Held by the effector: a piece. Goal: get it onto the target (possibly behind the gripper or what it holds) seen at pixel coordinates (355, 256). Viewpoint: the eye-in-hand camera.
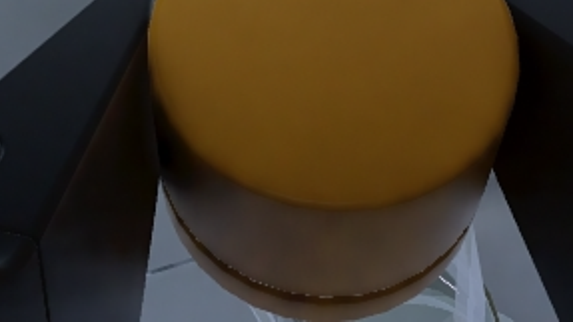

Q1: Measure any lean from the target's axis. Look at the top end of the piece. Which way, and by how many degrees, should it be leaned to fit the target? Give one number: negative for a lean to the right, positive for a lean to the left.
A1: +12°
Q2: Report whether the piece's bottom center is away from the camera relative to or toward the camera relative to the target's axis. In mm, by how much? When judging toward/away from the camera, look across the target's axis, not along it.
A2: Away, 3.0 mm
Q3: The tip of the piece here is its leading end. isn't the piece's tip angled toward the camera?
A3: no
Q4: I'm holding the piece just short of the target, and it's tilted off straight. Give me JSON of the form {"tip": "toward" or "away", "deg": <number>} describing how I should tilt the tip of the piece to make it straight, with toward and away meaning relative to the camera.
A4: {"tip": "toward", "deg": 7}
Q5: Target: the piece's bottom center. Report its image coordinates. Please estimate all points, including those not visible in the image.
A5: (316, 163)
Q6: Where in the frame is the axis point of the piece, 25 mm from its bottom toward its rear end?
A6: (331, 34)
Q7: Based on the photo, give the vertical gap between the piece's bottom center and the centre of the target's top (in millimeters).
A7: 17.3 mm
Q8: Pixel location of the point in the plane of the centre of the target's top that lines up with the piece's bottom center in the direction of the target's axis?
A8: (343, 235)
